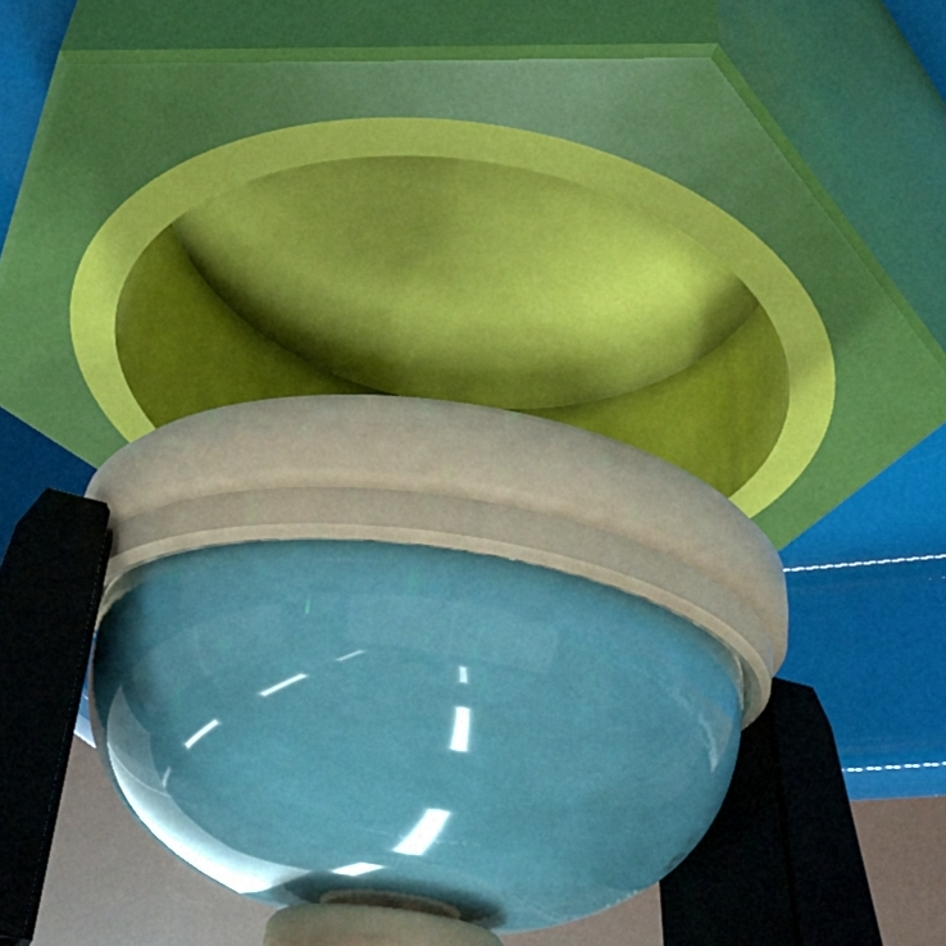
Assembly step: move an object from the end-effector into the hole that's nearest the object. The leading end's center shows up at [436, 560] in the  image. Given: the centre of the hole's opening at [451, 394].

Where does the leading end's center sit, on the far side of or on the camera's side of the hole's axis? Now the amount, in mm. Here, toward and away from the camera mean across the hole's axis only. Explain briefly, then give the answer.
Leading end at [436, 560], hole at [451, 394]
Gap along the axis ≈ 22.8 mm
Pushed straight in, it lands at [460, 371]
Its miss has a component of 23.8 px towards the camera
Scale that way ≈ 5.53 px/mm
Offset = 23.8 / 5.53 = 4.3 mm
Answer: 4.3 mm to the camera's side
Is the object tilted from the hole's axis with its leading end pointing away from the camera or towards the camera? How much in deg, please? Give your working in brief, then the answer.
Leading end at [436, 560]
30 mm back along its center line: [394, 873]
If it were straight, that would be at [398, 862]
The difference has a component of 12.6 px away from the camera
At about 3.73 px/mm, that's 12.6 / 3.73 = 3.4 mm
Its back end leans asin(3.4 / 30) = 7° that way, so its leading end points towards the camera
Answer: 7° towards
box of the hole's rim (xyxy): [115, 155, 790, 561]
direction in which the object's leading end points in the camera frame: [0.10, -0.89, 0.46]
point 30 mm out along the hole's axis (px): [418, 646]
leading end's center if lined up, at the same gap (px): [427, 580]
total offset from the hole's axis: 4.4 mm
